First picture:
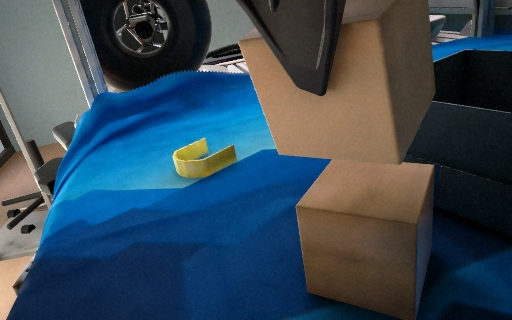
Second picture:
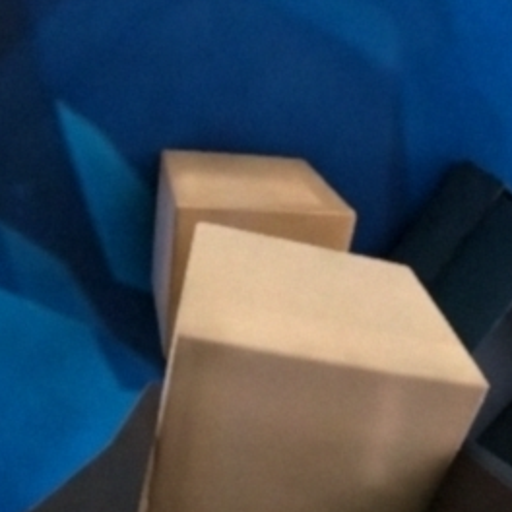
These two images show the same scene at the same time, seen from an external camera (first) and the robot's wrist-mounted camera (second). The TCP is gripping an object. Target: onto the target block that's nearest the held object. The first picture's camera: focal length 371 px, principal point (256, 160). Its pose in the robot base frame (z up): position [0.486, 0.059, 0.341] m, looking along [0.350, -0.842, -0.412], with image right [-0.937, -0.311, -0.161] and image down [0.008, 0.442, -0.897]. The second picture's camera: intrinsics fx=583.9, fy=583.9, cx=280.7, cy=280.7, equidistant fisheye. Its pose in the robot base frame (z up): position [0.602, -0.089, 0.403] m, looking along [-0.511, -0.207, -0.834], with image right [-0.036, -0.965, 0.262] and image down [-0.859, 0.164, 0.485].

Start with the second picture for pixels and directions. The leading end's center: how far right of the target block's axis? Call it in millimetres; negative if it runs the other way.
-0.4
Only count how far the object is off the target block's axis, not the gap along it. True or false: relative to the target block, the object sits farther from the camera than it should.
False
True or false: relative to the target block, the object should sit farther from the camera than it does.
True
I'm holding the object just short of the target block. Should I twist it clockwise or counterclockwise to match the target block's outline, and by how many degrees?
Counterclockwise, 5.9 degrees.
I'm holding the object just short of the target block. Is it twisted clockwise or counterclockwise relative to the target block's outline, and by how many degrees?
Clockwise, 5.9 degrees.
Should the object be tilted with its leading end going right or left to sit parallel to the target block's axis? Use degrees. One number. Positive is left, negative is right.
+7.9
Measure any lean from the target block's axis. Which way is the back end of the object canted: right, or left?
It's canted left.
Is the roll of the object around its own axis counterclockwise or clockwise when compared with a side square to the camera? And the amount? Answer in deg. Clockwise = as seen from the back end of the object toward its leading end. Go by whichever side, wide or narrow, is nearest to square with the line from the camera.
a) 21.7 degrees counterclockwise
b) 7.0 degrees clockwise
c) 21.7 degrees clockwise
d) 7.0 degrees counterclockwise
c
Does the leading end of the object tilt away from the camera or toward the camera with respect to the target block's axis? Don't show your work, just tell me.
away
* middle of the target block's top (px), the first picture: (367, 184)
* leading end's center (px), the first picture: (356, 124)
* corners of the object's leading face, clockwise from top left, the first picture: (327, 96), (436, 93), (401, 166), (277, 155)
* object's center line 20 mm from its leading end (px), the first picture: (349, 88)
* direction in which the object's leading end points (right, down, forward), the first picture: [0.32, 0.79, 0.51]
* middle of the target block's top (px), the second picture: (257, 289)
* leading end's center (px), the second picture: (279, 340)
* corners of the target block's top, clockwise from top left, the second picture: (176, 204), (357, 213), (323, 357), (163, 361)
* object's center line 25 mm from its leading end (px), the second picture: (287, 390)
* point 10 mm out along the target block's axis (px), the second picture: (264, 305)
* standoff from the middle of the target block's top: 35.0 mm
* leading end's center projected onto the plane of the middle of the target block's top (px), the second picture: (252, 280)
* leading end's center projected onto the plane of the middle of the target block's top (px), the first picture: (360, 185)
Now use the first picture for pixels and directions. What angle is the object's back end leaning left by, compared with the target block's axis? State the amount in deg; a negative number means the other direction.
+7.5
